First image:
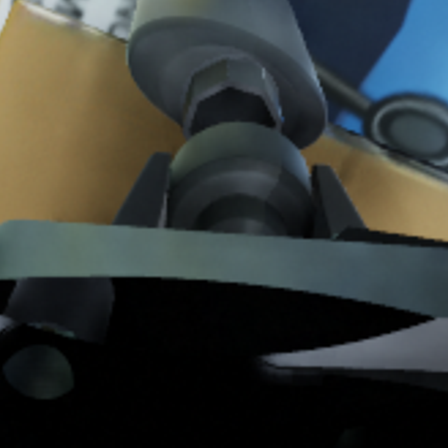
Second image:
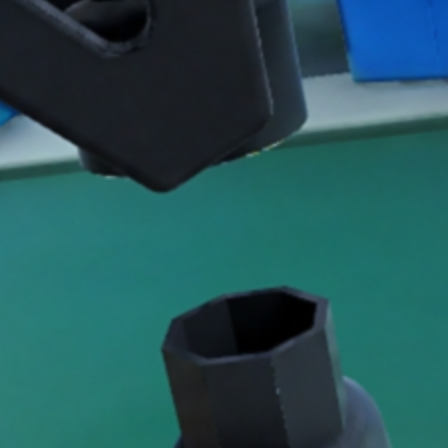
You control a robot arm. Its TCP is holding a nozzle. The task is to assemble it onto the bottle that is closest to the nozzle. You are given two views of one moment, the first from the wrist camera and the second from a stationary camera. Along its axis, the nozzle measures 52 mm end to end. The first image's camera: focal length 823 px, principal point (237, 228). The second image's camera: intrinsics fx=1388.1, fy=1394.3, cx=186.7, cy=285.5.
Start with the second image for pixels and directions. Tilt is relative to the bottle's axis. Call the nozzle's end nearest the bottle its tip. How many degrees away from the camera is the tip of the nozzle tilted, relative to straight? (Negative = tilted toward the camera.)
-2°
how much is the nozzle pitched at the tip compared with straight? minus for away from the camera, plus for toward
+2°
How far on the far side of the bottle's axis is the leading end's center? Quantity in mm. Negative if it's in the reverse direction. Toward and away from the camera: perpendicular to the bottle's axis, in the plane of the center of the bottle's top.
-0.5
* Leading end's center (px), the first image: (238, 186)
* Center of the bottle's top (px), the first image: (232, 127)
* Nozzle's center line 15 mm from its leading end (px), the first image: (239, 227)
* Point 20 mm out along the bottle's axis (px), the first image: (236, 170)
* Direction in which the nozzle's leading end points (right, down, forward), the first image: [-0.01, -0.51, 0.86]
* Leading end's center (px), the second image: (194, 139)
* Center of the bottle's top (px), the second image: (245, 323)
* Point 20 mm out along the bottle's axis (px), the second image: (212, 165)
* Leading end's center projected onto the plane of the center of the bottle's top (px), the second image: (233, 328)
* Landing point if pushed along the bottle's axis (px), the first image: (234, 134)
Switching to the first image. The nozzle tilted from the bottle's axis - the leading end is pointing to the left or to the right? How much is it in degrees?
Right, 2 deg
